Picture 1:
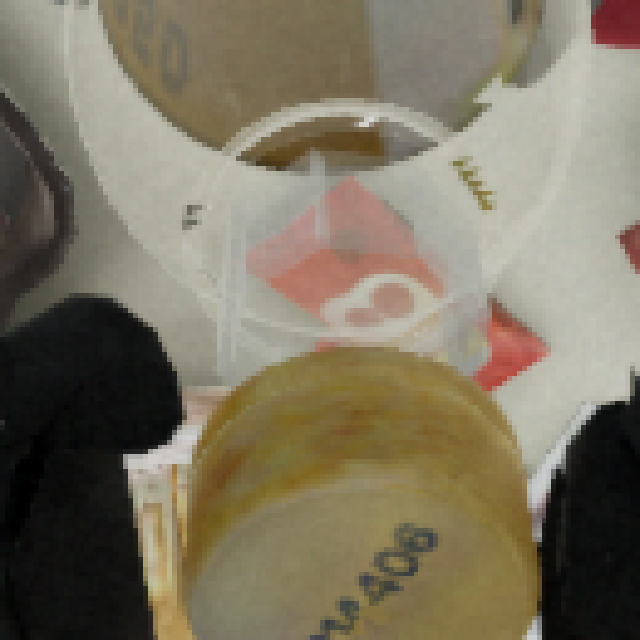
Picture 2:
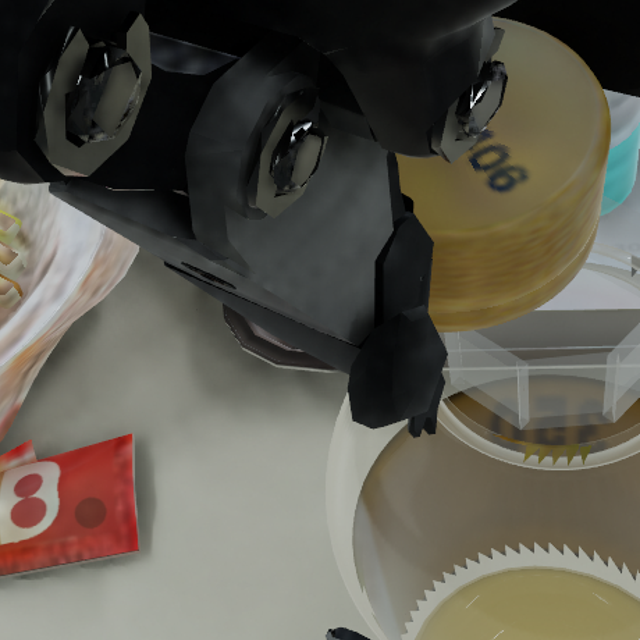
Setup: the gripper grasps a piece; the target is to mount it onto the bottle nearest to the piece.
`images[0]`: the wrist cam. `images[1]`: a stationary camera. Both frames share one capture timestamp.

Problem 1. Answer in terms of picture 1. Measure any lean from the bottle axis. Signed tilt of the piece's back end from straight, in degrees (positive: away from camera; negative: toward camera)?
-3°

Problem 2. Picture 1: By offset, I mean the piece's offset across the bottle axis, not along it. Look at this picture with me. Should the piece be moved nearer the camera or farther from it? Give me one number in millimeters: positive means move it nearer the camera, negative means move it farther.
+11.7 mm

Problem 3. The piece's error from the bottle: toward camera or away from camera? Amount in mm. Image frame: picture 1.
Away from camera, 11.7 mm.
